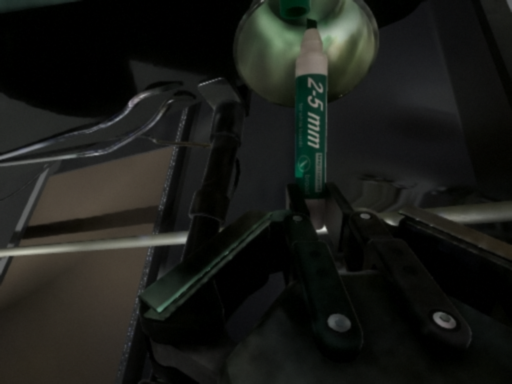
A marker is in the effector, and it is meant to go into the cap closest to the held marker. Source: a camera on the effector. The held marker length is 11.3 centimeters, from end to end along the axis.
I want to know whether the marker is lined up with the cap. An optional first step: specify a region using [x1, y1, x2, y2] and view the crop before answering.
[260, 0, 370, 110]
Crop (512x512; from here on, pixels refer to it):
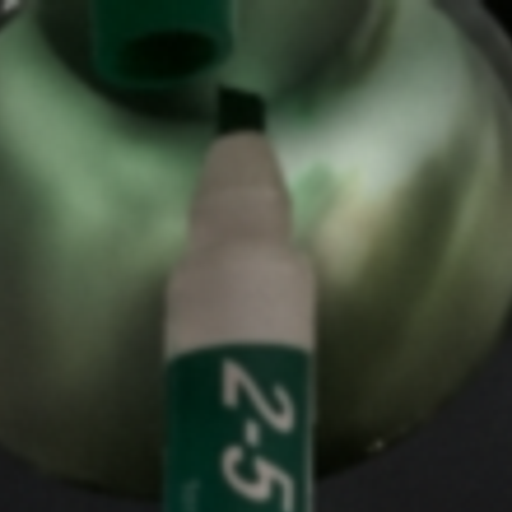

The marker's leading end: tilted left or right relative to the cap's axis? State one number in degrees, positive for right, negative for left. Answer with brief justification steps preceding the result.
Leading end at (236, 85)
30 mm back along its center line: (233, 357)
If it were straight, that would be at (246, 357)
The difference has a component of 13.6 px left
At about 8.79 px/mm, that's 13.6 / 8.79 = 1.5 mm
Its rear end leans asin(1.5 / 30) = 3° that way, so its leading end points right
So: 3

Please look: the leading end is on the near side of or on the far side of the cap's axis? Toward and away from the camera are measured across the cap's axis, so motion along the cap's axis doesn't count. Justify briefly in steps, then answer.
Leading end at (236, 85), cap at (164, 57)
Gap along the axis ≈ 5.5 mm
Pushed straight in, it lands at (234, 34)
Its miss has a component of 12.3 px to the near side
Scale that way ≈ 4.11 px/mm
Offset = 12.3 / 4.11 = 3.0 mm
So: Near side
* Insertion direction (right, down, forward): [-0.06, -0.99, -0.11]
